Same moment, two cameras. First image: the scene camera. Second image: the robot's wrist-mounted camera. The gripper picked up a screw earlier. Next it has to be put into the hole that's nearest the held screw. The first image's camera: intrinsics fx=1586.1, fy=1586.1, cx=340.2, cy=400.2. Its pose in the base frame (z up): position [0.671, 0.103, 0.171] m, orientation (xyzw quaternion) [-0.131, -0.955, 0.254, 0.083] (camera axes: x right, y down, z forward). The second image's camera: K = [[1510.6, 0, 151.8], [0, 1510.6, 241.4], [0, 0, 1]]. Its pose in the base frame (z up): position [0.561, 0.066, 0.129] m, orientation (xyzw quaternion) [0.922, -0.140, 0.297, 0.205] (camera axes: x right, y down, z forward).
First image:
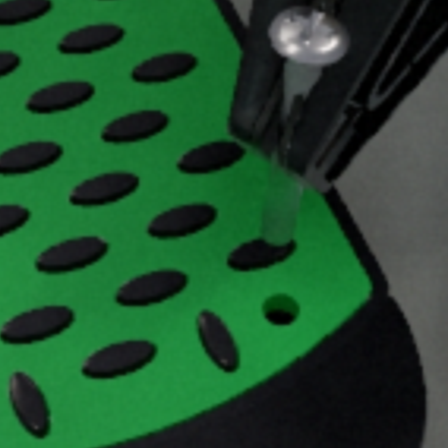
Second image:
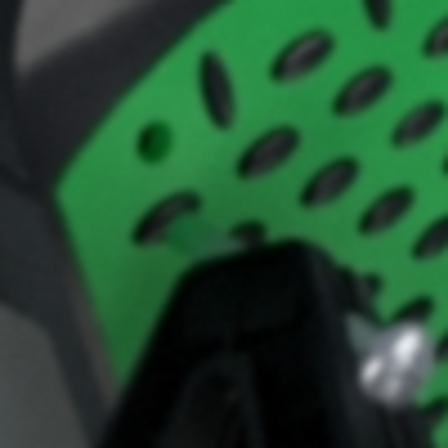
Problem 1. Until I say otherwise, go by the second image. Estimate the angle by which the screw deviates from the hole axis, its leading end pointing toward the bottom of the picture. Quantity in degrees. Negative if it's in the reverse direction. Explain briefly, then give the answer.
Leading end at (183, 231)
30 mm back along its center line: (399, 371)
If it were straight, that would be at (418, 340)
The difference has a component of 35.6 px toward the bottom of the picture
At about 12.63 px/mm, that's 35.6 / 12.63 = 2.8 mm
Its back end leans asin(2.8 / 30) = 5° that way, so its leading end points toward the top of the picture
=> -5

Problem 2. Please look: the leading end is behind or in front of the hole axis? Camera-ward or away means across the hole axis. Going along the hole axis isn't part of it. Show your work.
The second image: leading end at (183, 231), hole at (154, 143)
The first image: leading end at (276, 232), hole at (280, 309)
Let g be the gap along the axis, d the offset away from the second image's camera, and s the offset downward in the second image
s ≈ 6.5 mm
In the second image it looks 5.6 mm out along the axis: 0.65 g + 0.76 d - 0.03 s = 5.6
In the first image it looks -1.4 mm across the axis (right is positive): -0.95 d + 0.32 s = -1.4
Solving: g = 4.6 mm, d = 3.7 mm
=> Behind

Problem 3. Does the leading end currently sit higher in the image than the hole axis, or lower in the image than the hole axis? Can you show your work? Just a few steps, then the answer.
Leading end at (183, 231), hole at (154, 143)
Gap along the axis ≈ 4.5 mm
Pushed straight in, it lands at (154, 217)
Its miss has a component of 68.5 px toward the bottom of the picture
Scale that way ≈ 10.51 px/mm
Offset = 68.5 / 10.51 = 6.5 mm
=> Lower

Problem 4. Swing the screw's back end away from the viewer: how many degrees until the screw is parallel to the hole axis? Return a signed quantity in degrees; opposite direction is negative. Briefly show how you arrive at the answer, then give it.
Leading end at (183, 231)
30 mm back along its center line: (399, 371)
If it were straight, that would be at (418, 340)
The difference has a component of 3.7 px toward the viewer
At about 7.78 px/mm, that's 3.7 / 7.78 = 0.5 mm
Its back end leans asin(0.5 / 30) = 1° that way, so its leading end points away from the viewer
=> 1
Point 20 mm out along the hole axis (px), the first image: (292, 201)
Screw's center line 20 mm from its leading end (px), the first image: (298, 105)
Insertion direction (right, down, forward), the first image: [-0.09, 0.51, 0.86]
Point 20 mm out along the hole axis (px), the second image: (298, 201)
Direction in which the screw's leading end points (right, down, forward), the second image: [-0.55, -0.37, 0.74]
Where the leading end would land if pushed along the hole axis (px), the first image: (274, 255)

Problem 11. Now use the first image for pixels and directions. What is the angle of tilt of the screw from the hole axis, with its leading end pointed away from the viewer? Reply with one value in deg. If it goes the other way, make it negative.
-5

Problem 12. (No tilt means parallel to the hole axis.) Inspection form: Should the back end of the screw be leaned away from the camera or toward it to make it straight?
The back end should be leaned 5° toward the camera.
